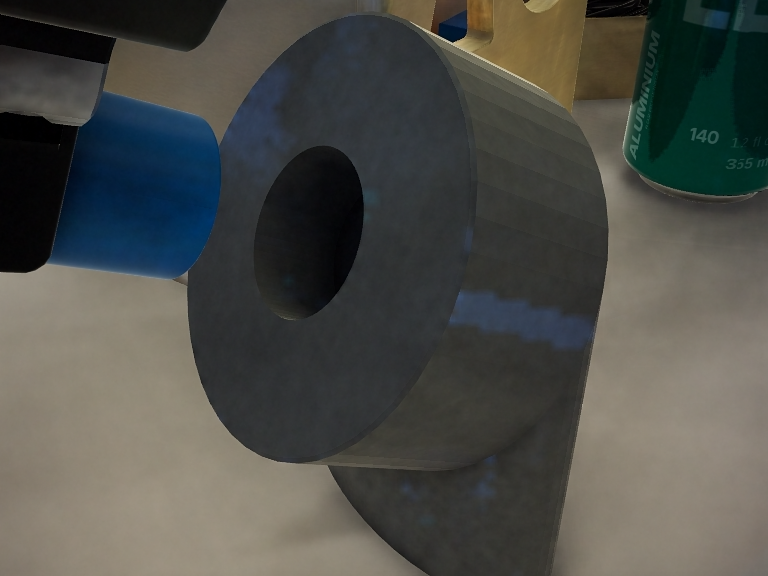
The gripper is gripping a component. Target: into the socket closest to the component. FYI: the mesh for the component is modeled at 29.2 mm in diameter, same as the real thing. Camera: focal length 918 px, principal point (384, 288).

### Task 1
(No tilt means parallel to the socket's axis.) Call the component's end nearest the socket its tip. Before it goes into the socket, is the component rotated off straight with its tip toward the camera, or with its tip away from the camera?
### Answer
It's rotated with its tip toward the camera.
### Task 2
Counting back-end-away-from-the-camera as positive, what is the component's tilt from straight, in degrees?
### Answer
2 degrees
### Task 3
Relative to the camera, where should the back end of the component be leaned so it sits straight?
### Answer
Toward the camera
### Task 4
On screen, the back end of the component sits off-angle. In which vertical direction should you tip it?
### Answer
Up
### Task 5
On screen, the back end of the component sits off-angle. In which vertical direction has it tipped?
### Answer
Down
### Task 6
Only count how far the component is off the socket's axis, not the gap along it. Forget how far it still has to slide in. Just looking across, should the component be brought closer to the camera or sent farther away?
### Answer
farther away
